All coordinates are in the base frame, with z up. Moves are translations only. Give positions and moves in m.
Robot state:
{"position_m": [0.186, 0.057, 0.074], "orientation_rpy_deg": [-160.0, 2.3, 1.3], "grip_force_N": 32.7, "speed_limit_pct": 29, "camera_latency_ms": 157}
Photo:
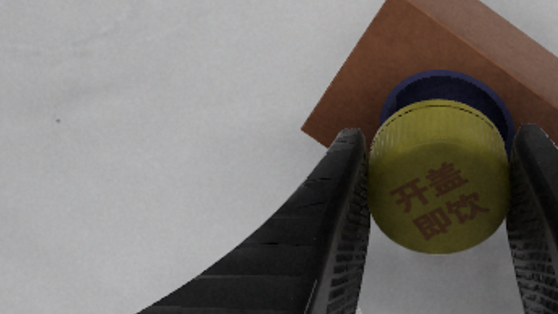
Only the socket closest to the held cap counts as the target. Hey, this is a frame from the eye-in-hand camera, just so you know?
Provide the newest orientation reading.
[-160.0, 2.3, 1.3]
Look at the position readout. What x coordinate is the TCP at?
0.186 m
